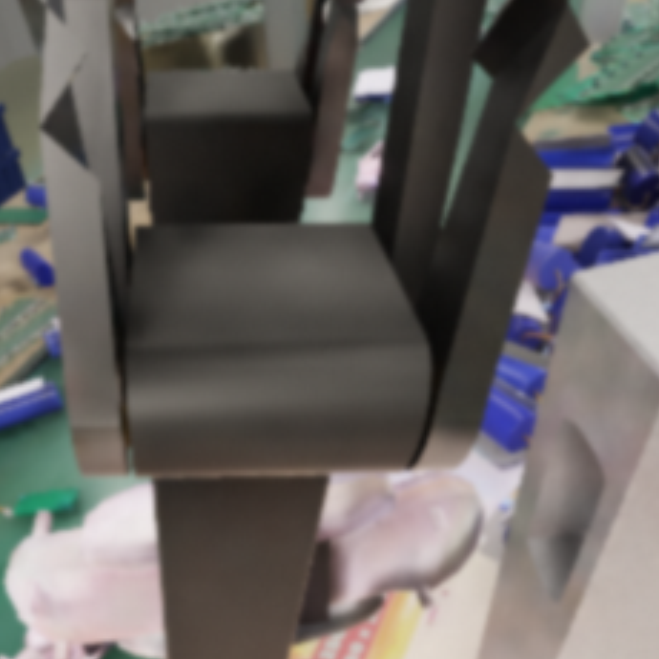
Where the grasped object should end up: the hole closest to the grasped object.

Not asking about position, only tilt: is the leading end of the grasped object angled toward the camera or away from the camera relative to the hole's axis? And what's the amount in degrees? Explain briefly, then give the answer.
If it were straight, the grasped object would be seen about 73° from end-on
It's seen about 71° from end-on
Its rear end leans 73 - 71 = 2° toward the camera, so its leading end points away from the camera
Final answer: away, 2°
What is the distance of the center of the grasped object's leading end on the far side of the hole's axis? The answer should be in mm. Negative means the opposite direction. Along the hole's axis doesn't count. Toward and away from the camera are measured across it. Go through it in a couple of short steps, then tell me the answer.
Leading end at (478, 527), hole at (560, 515)
Gap along the axis ≈ 15.6 mm
Pushed straight in, it lands at (563, 512)
Its miss has a component of 3.5 px toward the camera
Scale that way ≈ 2.34 px/mm
Offset = 3.5 / 2.34 = 1.5 mm
Final answer: -1.5
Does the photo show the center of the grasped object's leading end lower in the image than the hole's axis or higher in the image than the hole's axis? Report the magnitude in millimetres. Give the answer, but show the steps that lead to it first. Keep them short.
Leading end at (478, 527), hole at (560, 515)
Gap along the axis ≈ 15.6 mm
Pushed straight in, it lands at (563, 512)
Its miss has a component of 2.9 px up in the image
Scale that way ≈ 5.37 px/mm
Offset = 2.9 / 5.37 = 0.5 mm
Final answer: higher, 0.5 mm
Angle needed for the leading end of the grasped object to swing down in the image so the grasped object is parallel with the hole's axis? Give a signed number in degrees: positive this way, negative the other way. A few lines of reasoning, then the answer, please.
Leading end at (478, 527)
50 mm back along its center line: (227, 566)
If it were straight, that would be at (228, 572)
The difference has a component of 5.8 px up in the image
At about 4.92 px/mm, that's 5.8 / 4.92 = 1.2 mm
Its rear end leans asin(1.2 / 50) = 1° that way, so its leading end points down in the image
Final answer: -1
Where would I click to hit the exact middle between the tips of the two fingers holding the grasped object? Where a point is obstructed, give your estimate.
(221, 572)
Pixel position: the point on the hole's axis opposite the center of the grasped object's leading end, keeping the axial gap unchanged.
(476, 530)
